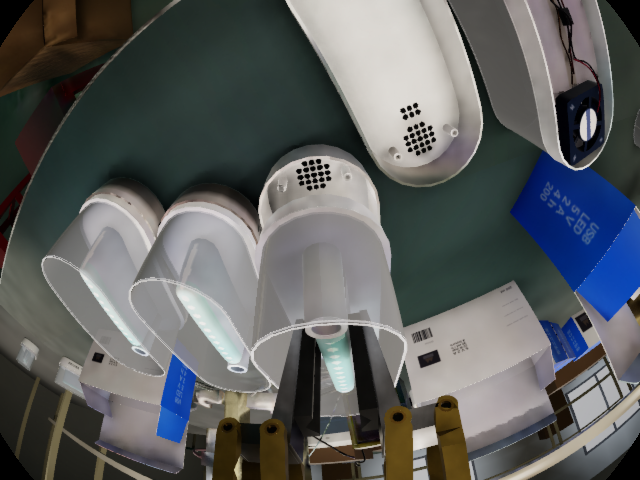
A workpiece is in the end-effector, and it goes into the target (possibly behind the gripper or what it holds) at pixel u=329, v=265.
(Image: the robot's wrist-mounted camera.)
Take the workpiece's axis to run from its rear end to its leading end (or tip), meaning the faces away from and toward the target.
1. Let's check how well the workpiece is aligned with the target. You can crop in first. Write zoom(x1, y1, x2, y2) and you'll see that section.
zoom(110, 30, 480, 400)
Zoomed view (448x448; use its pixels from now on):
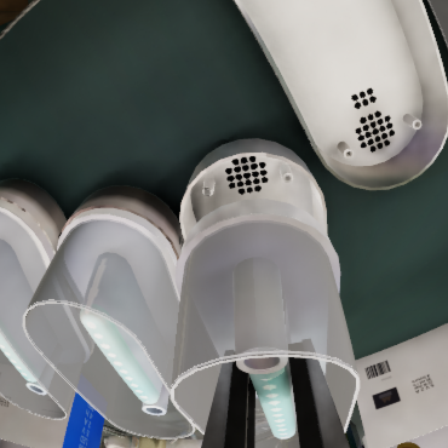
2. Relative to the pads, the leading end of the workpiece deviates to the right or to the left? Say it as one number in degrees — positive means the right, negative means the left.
0
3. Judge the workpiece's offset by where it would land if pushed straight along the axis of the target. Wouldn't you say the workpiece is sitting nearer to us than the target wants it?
No
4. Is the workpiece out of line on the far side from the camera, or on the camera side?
On the far side from the camera, 9 mm.
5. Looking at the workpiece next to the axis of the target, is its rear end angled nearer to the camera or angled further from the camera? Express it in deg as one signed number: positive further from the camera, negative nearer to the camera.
1
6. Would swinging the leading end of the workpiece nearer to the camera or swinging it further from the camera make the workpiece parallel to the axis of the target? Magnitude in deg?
Further, 1 degree
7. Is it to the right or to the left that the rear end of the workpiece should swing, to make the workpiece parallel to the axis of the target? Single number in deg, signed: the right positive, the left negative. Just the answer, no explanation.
1
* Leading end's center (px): (269, 322)
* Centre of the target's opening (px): (266, 285)
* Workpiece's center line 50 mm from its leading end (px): (275, 395)
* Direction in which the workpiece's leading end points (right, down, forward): [-0.04, -0.65, 0.76]
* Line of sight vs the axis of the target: 45 degrees
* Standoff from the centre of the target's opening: 24 mm
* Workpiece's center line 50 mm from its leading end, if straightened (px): (277, 394)
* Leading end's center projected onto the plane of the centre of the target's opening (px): (266, 294)
